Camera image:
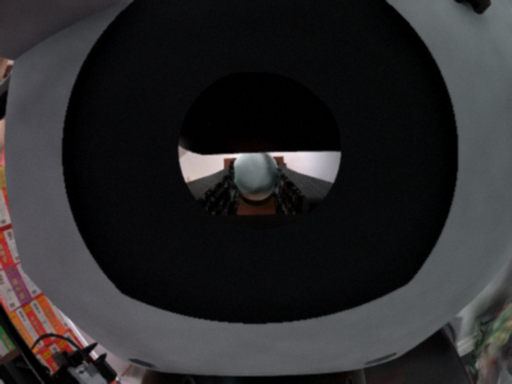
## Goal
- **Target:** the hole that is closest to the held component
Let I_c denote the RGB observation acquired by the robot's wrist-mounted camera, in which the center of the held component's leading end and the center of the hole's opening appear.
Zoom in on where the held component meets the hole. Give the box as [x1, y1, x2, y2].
[220, 120, 320, 220]
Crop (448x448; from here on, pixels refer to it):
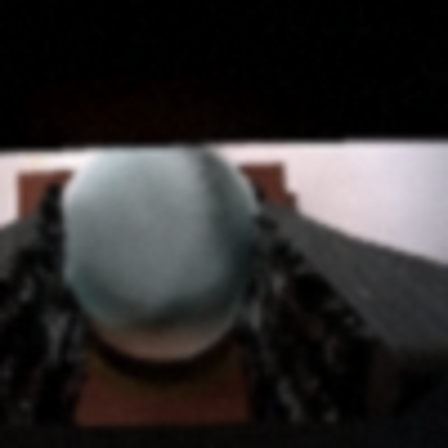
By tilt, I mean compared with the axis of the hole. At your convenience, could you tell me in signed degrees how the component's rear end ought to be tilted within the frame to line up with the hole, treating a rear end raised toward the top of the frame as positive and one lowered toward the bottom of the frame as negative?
-2.9°
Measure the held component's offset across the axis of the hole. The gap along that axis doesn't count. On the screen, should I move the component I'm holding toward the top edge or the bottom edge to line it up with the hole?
bottom
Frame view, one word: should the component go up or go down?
down
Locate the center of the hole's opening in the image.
(163, 296)
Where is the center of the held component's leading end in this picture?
(161, 274)
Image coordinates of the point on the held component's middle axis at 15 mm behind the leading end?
(159, 248)
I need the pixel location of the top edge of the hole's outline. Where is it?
(163, 208)
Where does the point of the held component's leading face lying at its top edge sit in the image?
(161, 192)
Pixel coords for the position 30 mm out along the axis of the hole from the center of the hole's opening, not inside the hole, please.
(165, 258)
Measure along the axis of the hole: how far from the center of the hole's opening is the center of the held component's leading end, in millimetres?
Hard to tell when looking along the axis: probably 0 to 15 mm. A look from the side would help.
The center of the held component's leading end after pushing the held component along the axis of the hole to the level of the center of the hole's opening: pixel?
(161, 282)
